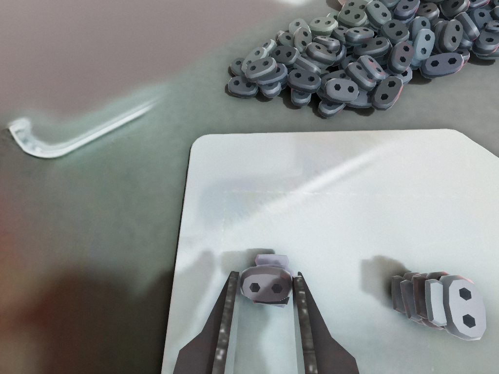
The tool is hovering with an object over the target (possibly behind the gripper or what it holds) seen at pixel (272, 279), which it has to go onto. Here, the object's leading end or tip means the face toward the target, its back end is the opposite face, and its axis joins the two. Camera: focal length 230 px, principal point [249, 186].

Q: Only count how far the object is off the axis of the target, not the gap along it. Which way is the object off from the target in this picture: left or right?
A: left
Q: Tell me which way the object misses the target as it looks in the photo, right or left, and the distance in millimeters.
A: Left, 3.0 millimeters
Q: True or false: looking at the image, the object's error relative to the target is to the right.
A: False
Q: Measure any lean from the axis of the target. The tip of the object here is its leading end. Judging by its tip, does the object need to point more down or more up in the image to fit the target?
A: down
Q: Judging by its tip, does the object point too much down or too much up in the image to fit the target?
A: up
